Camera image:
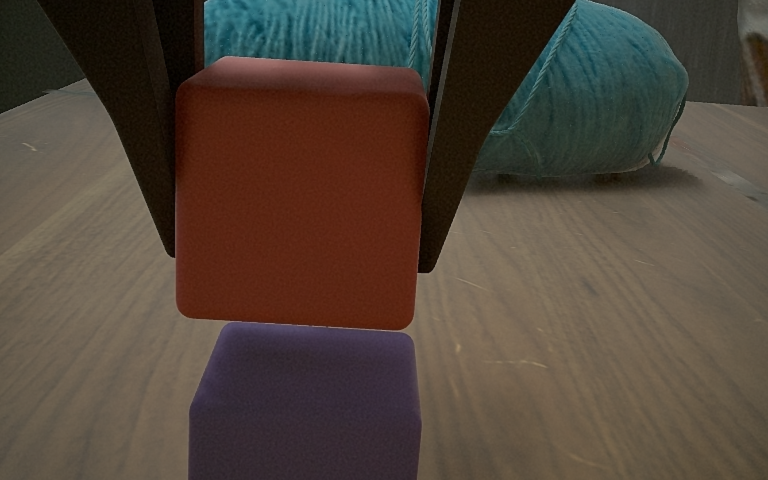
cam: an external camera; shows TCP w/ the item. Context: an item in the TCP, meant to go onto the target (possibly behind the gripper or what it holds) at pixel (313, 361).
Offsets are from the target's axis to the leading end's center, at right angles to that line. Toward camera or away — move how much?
2 mm toward the camera.
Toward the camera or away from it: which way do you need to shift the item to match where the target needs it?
Toward
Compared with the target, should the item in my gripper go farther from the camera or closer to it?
It should go closer to the camera.
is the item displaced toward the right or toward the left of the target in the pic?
toward the left
